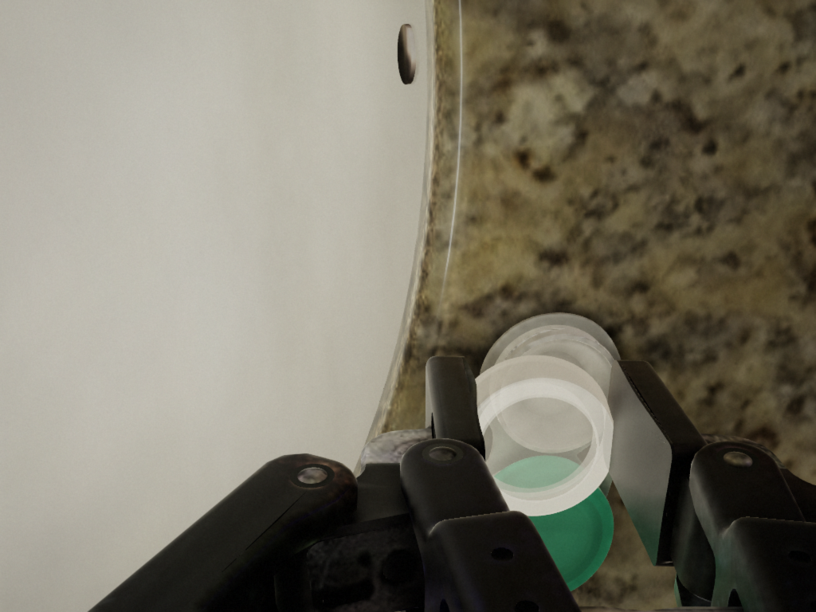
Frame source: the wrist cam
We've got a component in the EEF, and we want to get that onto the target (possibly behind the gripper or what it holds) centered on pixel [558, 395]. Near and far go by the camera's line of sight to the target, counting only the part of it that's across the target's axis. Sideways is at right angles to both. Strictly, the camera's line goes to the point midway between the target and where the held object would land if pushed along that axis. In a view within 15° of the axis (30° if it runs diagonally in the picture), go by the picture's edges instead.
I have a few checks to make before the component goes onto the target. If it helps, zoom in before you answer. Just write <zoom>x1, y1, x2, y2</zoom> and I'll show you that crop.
<zoom>320, 270, 640, 590</zoom>
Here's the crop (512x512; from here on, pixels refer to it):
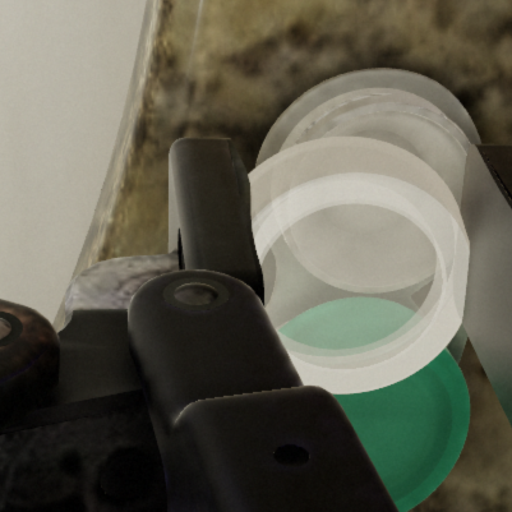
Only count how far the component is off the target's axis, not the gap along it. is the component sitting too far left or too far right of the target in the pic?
too far left
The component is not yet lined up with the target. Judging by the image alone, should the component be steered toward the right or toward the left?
Toward the right
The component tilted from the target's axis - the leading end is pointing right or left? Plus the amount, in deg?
5° right
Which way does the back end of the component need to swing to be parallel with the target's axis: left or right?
Right
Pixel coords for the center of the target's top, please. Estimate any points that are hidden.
(382, 200)
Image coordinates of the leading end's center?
(337, 253)
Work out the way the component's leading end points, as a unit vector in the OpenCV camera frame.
[-0.03, -0.34, 0.94]
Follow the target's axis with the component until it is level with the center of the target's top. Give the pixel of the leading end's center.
(320, 223)
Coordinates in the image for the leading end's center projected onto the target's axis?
(401, 229)
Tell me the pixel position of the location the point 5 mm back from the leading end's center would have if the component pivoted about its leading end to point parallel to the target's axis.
(347, 271)
